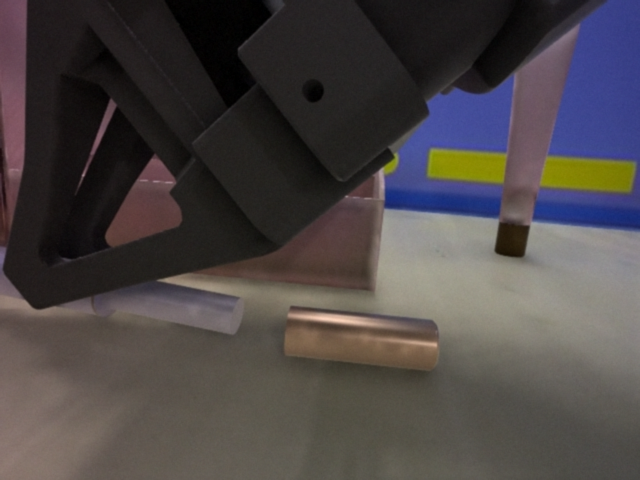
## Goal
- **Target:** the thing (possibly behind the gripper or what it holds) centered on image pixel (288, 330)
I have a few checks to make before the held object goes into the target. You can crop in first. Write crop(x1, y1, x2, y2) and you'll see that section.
crop(100, 180, 320, 400)
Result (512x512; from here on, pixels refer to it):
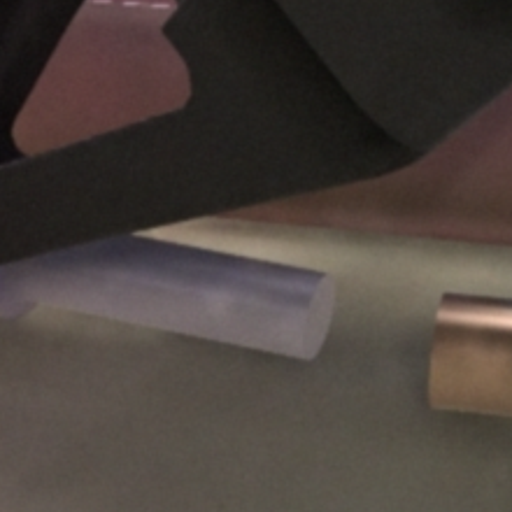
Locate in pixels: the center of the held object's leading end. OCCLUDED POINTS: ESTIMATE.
(319, 316)
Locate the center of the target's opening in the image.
(439, 349)
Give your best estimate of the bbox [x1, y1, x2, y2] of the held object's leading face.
[303, 273, 335, 359]
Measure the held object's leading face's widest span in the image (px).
88 px
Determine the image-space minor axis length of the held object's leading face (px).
25 px
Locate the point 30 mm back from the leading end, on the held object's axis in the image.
(80, 268)
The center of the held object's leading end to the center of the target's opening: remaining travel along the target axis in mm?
13.8 mm
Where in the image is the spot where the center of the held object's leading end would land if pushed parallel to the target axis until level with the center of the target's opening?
(438, 328)
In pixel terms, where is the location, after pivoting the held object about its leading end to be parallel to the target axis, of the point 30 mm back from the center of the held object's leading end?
(69, 290)
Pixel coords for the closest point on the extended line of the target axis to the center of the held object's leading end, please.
(323, 336)
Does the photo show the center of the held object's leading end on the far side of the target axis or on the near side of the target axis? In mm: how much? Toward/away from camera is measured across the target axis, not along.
Unclear from this view: probably between 10.0 mm to the near side and 0.0 mm. I'd look again from closer, or from another side.
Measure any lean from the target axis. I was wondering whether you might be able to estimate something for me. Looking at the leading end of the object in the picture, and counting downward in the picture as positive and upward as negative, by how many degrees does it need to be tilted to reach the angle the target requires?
-5.2°
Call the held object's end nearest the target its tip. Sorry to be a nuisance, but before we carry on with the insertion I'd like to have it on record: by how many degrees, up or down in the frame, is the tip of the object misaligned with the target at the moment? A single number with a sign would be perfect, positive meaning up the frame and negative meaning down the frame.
-5.2°
